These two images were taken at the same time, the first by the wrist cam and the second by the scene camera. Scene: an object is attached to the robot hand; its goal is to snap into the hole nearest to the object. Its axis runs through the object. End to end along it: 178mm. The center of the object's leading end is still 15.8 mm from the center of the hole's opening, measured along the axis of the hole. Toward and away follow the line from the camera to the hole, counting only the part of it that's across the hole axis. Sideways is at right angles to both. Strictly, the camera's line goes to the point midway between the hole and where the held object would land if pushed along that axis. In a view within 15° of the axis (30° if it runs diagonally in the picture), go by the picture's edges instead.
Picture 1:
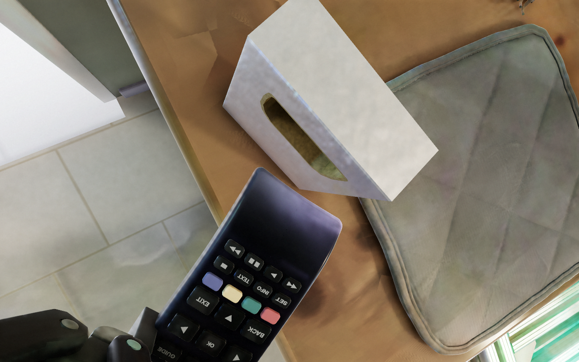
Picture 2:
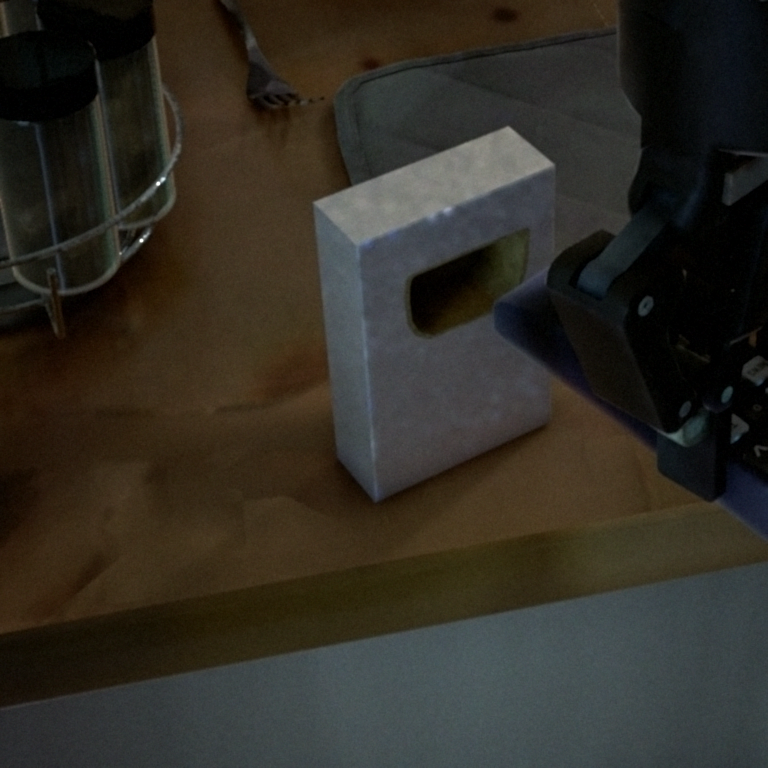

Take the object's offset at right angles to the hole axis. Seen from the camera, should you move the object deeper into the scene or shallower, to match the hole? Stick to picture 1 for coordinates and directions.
Deeper

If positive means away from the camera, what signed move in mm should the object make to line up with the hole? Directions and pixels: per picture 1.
+1.9 mm

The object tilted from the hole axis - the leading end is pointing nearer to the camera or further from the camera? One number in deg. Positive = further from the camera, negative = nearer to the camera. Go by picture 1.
-10

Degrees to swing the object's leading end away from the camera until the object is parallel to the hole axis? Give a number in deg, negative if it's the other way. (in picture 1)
10
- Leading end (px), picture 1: (301, 192)
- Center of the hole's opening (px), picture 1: (299, 140)
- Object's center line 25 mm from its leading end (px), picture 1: (267, 240)
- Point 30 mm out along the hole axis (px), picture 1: (249, 189)
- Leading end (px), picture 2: (534, 283)
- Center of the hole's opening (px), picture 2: (468, 287)
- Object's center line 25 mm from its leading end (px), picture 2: (591, 326)
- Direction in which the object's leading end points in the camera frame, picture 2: [-0.68, -0.57, 0.47]
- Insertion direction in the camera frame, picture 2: [-0.51, -0.56, 0.66]
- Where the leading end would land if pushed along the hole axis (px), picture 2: (507, 259)
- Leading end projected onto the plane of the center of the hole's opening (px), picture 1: (326, 166)

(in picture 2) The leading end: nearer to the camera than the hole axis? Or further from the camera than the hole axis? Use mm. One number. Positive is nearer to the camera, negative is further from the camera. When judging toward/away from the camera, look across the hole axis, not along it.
-4.8

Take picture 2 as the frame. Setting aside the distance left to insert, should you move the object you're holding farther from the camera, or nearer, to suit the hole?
Nearer
